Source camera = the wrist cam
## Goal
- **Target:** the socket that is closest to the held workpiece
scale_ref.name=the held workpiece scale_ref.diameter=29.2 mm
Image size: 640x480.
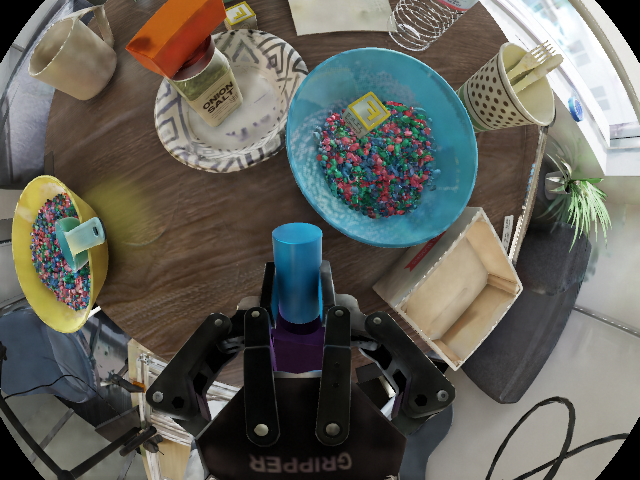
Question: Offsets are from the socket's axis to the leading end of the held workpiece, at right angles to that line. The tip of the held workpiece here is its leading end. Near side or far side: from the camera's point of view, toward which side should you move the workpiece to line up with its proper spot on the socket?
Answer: Far side
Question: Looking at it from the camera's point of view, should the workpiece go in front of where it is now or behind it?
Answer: behind
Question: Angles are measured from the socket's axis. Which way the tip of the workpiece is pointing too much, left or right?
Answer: It points too much to the right.
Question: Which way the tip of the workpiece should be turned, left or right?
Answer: It should be turned to the left.
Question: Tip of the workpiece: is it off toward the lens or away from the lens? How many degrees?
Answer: Away from the lens, 5°
